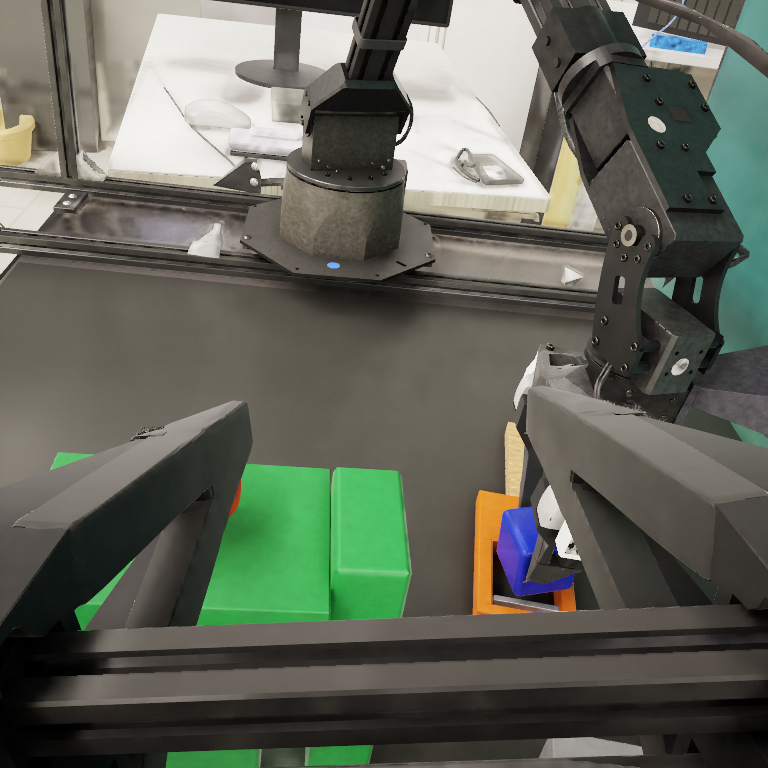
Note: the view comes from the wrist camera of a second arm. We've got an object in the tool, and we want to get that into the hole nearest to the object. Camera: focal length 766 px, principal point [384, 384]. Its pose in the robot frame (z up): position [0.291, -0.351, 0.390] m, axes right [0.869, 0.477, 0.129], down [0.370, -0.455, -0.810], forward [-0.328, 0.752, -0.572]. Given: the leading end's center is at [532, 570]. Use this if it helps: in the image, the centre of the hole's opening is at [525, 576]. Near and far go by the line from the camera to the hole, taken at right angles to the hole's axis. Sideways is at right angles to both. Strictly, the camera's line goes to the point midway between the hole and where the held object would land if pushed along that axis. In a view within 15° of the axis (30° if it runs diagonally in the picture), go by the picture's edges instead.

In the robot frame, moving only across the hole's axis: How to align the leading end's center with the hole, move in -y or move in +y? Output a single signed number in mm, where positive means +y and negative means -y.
-4.1

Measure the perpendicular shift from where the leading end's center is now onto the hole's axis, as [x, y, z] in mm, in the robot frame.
[-2.6, -4.1, 0.0]

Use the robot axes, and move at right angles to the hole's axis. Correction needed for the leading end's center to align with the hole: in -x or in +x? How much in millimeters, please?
2.6 mm -x

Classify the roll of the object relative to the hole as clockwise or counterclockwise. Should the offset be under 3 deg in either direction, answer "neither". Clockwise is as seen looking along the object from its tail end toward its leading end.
counterclockwise

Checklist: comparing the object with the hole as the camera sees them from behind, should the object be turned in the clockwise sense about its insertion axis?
Yes

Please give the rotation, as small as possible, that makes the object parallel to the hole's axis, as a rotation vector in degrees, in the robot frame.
[-3, 5, 0]

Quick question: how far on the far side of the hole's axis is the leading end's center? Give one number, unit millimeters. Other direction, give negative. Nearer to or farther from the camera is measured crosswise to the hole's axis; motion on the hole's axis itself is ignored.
3.8

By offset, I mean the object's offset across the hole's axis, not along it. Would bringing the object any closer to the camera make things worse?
No

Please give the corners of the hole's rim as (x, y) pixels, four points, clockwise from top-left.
[492, 539], [556, 551], [562, 616], [491, 604]

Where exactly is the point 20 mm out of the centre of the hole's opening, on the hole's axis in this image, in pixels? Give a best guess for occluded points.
[533, 555]

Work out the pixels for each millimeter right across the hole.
1.6

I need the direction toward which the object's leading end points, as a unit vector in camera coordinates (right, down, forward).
[-0.03, 0.82, 0.57]

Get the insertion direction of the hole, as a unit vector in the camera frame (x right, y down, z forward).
[-0.13, 0.81, 0.57]

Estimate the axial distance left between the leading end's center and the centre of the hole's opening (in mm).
3.4

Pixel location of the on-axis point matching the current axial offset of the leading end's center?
[527, 573]

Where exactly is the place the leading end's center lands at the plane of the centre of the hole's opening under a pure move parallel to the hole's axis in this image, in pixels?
[531, 574]

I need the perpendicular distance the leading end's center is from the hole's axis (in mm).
4.8
